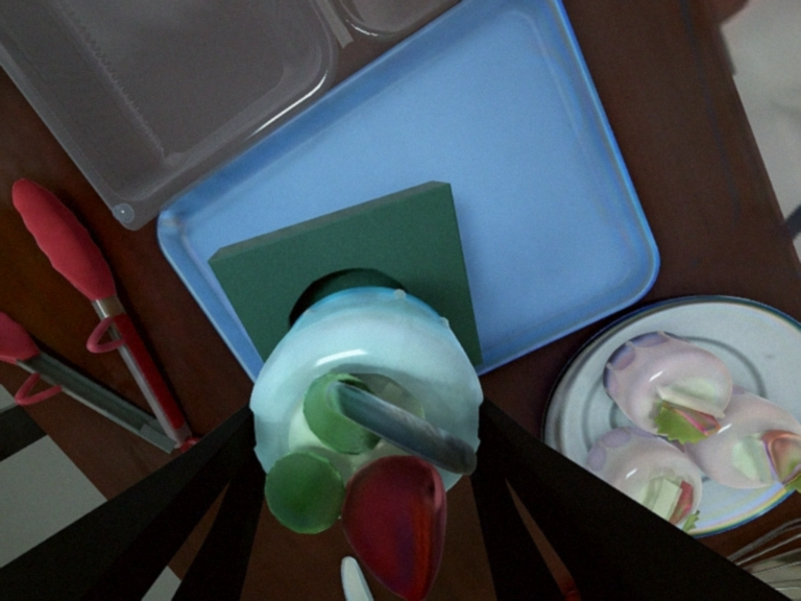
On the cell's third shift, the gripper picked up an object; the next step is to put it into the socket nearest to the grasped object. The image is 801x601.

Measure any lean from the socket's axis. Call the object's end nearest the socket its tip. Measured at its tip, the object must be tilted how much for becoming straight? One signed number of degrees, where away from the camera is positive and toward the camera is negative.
-7°
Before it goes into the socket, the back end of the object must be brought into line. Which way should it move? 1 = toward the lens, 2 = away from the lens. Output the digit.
2
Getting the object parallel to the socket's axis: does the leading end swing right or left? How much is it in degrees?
10 degrees left
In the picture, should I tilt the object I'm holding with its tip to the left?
Yes
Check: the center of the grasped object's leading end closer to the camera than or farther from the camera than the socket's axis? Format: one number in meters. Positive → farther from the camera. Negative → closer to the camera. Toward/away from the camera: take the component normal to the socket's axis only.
-0.0101
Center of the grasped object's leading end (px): (371, 372)
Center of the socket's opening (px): (355, 330)
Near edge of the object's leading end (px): (346, 287)
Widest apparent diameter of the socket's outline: 132 px
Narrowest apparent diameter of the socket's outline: 114 px
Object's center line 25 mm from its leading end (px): (369, 414)
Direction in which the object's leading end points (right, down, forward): [-0.06, -0.31, 0.95]
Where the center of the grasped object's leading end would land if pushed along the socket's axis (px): (352, 313)
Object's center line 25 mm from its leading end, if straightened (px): (387, 418)
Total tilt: 13 degrees
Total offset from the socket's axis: 0.0102 m
